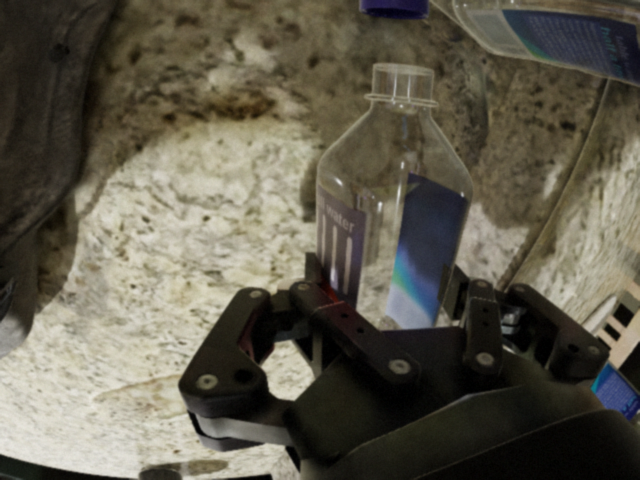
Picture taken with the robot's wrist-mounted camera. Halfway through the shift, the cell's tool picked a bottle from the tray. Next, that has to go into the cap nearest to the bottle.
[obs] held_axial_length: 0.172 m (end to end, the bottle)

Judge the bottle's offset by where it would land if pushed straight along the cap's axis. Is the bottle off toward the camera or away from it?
toward

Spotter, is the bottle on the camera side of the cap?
Yes

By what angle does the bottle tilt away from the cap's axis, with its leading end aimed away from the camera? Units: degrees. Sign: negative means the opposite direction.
6

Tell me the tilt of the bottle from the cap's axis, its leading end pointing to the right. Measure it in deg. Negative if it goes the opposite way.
0
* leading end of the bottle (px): [403, 67]
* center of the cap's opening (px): [394, 13]
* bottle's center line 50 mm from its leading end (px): [393, 179]
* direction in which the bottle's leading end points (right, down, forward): [0.03, -0.89, -0.46]
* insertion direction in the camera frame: [0.01, -0.84, -0.54]
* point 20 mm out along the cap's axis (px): [392, 54]
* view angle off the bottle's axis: 84 deg
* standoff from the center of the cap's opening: 26 mm
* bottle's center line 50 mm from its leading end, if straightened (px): [393, 176]
